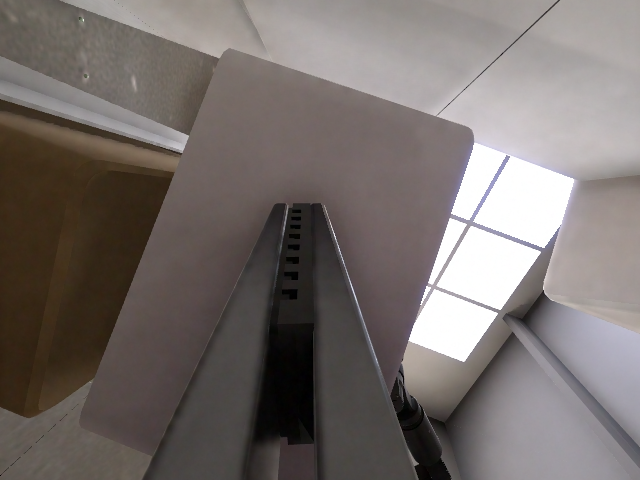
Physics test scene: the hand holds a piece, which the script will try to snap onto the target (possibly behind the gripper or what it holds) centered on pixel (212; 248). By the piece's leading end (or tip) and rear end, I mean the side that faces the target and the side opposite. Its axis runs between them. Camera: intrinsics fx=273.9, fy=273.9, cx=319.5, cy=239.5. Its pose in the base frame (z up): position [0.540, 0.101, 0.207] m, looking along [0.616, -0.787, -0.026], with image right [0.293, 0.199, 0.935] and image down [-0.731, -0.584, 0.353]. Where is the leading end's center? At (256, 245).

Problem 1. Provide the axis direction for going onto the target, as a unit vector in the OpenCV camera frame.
[-0.94, -0.35, 0.03]
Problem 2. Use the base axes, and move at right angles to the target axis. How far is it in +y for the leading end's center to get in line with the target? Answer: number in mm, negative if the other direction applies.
+10.3
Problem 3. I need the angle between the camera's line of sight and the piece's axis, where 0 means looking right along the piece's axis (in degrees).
75.7°
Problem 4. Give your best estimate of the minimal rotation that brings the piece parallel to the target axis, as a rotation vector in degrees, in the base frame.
[1, 0, 0]
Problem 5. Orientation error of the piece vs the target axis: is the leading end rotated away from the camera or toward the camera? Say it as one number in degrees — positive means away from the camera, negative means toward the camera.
+1.0
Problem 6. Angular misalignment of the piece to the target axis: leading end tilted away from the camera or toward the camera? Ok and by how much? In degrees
away, 1.0°
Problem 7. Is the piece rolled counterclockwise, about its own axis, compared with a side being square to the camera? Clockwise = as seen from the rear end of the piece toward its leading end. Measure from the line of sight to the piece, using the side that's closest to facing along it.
yes
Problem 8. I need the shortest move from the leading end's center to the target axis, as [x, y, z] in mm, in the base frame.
[-19.2, 10.3, 0.0]
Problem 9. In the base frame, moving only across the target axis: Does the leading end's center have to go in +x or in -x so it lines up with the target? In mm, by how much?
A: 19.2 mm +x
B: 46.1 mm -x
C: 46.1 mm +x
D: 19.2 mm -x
D
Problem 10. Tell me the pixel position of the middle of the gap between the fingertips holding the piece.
(300, 248)
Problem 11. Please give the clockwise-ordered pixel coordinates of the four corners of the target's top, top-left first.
(86, 161), (272, 190), (245, 270), (28, 427)
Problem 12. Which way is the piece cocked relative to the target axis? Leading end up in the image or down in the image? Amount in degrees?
down, 0.9°
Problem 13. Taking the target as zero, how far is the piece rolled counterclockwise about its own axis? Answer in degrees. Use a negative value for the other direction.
-11.9
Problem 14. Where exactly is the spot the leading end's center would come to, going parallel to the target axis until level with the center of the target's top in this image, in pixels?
(229, 235)
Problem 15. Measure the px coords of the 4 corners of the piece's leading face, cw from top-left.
(229, 33), (301, 198), (263, 301), (68, 442)
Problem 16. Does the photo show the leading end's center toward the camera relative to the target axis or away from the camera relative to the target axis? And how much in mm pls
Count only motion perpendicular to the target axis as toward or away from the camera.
away, 18.6 mm
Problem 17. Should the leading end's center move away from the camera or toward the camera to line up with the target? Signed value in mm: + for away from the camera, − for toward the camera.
-18.6
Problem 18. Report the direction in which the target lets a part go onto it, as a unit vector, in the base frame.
[0.00, 0.00, -1.00]
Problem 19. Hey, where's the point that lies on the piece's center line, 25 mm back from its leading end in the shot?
(290, 258)
